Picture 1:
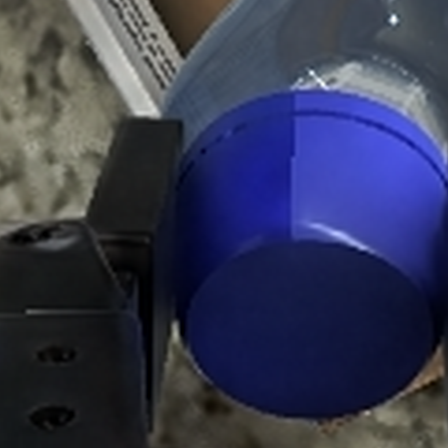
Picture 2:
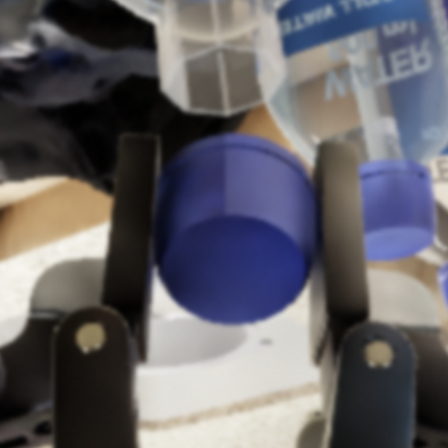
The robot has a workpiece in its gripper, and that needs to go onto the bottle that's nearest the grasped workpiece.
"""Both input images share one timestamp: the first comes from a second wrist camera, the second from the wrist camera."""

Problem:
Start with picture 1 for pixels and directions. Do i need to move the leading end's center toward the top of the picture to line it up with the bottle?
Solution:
no
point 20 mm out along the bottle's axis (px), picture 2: (234,165)
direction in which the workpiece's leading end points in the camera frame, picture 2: [0.01, -0.55, 0.83]
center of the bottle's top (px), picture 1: (340,178)
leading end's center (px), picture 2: (234,200)
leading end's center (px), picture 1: (315,199)
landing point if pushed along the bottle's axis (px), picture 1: (346,157)
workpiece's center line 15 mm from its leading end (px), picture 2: (233,248)
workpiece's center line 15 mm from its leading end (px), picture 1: (311,290)
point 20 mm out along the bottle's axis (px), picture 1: (317,211)
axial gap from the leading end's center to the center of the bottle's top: 26.1 mm
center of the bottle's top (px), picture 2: (223,82)
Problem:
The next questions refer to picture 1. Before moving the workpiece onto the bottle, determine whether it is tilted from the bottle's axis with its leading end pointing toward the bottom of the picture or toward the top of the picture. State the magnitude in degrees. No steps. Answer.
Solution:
27.3° up
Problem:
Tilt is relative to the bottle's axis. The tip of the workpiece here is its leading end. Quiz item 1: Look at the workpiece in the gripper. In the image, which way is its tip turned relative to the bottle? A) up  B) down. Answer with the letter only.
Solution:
A
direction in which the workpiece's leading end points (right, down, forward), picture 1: [0.02, -0.59, 0.81]
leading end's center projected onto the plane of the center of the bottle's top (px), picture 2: (220,90)
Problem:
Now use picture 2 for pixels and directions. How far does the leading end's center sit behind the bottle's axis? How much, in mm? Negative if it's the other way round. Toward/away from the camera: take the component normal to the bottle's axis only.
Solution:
2.7
